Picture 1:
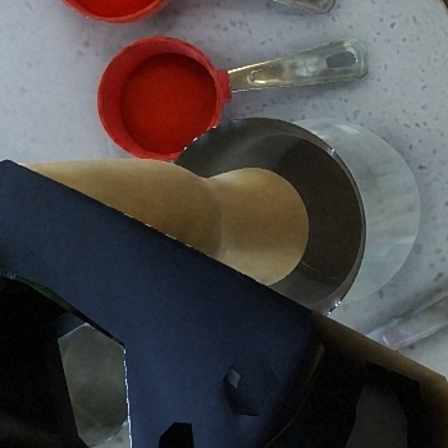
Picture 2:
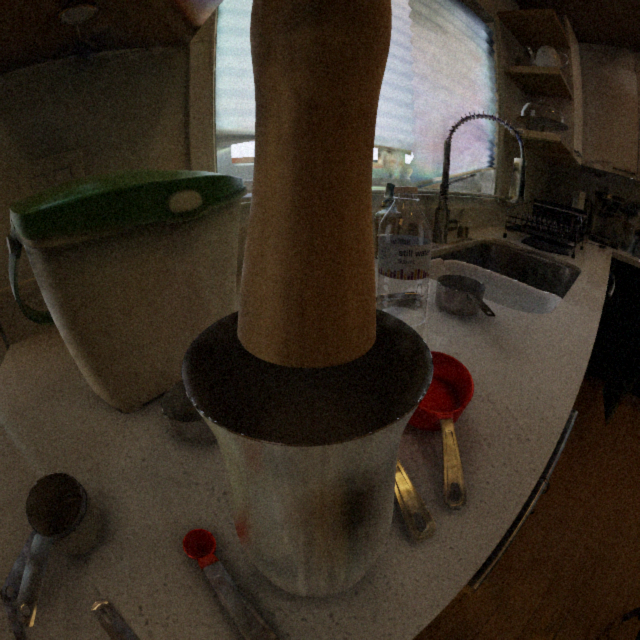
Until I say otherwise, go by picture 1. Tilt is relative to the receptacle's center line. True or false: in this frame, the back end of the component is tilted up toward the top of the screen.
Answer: True
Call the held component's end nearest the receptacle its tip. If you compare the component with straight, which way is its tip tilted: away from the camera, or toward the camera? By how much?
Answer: Toward the camera, 1.9 degrees
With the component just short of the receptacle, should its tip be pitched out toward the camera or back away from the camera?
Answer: Back away from the camera
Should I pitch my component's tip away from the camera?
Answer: Yes.
